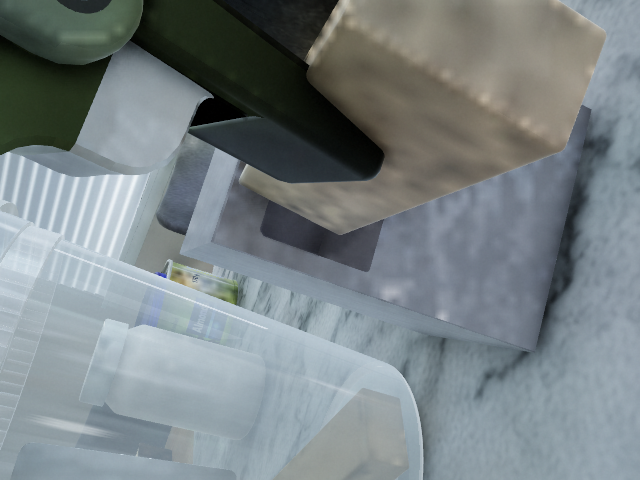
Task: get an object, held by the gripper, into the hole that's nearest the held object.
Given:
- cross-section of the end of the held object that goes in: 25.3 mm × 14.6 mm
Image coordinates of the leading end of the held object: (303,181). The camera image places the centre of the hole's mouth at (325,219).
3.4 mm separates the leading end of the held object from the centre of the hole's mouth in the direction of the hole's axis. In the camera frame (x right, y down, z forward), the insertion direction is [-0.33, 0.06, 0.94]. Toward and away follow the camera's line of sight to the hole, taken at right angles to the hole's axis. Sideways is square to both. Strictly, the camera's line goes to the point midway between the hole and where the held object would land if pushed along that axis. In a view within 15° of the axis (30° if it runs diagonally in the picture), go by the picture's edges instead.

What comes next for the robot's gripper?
Swing the object's tail end 2.9° down in the image and 3.6° away from the camera, pivoting on its leading end. Turn it 7.7° counterclockwise, as seen from its tail end. Move the object 9.4 mm down in the image and 2.9 mm away from the camera. Then guide it straight in.
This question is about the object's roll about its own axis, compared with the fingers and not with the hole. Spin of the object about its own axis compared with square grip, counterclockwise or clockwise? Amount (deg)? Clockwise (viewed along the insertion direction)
clockwise, 7.2°
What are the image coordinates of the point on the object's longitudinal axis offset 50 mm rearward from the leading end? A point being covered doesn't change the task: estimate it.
(390,113)
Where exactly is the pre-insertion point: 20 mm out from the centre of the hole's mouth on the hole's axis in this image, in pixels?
(361,209)
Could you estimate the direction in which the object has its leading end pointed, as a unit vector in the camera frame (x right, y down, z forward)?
[-0.26, 0.09, 0.96]
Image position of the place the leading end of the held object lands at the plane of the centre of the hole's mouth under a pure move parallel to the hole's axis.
(298,183)
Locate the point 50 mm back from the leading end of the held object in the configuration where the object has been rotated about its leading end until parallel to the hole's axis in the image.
(416,124)
